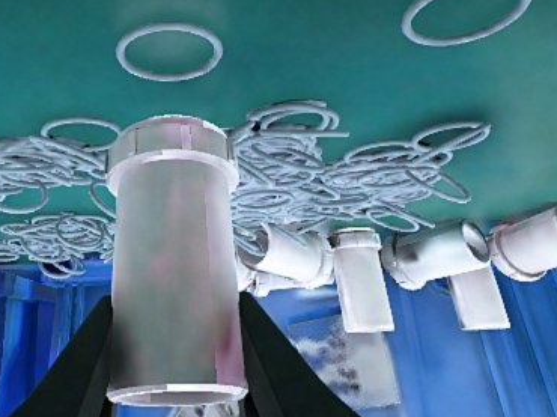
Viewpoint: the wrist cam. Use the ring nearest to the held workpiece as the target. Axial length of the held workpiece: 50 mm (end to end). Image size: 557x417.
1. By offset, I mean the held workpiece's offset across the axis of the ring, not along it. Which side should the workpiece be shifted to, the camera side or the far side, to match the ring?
The camera side, 15.4 mm.

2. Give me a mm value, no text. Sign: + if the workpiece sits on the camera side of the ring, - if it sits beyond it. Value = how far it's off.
-15.4

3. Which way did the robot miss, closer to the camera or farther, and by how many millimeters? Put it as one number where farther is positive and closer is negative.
+15.4 mm

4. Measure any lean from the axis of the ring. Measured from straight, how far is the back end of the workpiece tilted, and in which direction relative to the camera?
9°, toward the camera
